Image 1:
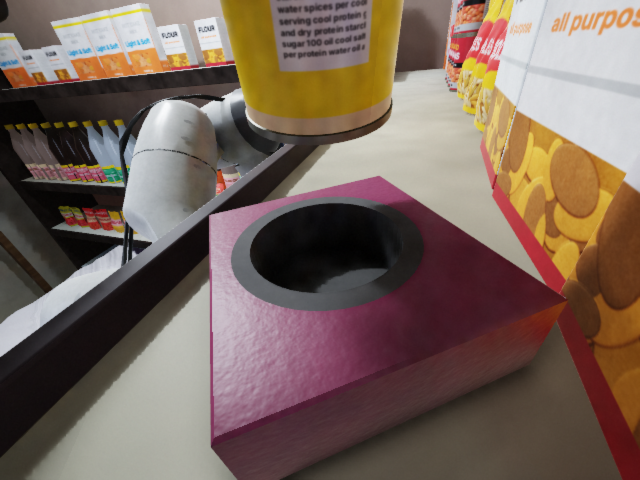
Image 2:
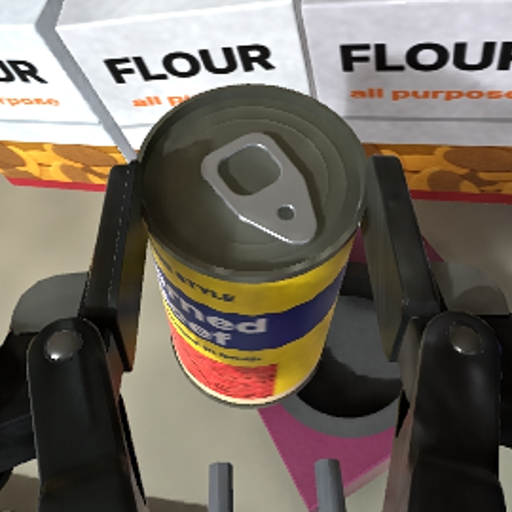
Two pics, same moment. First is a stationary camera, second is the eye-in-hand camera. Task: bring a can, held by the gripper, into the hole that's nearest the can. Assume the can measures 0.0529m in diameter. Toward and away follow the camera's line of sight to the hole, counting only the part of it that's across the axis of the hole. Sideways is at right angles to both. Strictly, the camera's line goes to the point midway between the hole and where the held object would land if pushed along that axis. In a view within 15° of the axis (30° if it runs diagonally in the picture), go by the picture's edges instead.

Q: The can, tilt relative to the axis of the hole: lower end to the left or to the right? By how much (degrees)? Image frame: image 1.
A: Left, 2 degrees
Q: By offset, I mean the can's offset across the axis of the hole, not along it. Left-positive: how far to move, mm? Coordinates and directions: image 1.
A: 2.1 mm
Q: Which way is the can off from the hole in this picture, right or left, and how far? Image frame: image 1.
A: Right, 2.1 mm
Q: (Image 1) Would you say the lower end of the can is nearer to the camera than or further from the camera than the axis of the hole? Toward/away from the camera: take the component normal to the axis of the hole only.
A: Further
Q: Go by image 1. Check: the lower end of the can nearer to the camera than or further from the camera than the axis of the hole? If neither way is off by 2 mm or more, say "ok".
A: Further
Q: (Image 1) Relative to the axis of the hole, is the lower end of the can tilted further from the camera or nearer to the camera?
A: Further
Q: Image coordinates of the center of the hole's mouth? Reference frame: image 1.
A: [325, 238]
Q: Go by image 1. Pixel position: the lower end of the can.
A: [318, 109]
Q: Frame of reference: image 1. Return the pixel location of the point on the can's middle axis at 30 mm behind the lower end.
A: [312, 3]
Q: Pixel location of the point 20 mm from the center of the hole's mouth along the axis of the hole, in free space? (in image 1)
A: [319, 186]
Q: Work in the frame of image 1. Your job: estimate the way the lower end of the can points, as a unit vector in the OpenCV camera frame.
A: [0.06, 0.67, 0.74]
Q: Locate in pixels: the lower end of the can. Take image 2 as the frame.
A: [248, 326]
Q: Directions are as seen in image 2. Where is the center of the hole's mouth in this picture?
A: [344, 342]
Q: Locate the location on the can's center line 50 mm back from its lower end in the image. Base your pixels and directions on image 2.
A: [250, 257]
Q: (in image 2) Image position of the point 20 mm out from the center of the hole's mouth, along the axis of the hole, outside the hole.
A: [340, 326]
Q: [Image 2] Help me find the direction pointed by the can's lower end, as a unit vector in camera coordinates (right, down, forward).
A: [0.00, 0.63, 0.77]
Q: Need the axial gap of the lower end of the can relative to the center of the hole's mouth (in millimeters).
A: 37.4 mm
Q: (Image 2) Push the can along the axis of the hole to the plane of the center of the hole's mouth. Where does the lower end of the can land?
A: [268, 356]
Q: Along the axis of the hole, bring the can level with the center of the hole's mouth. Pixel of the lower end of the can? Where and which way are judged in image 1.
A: [326, 200]
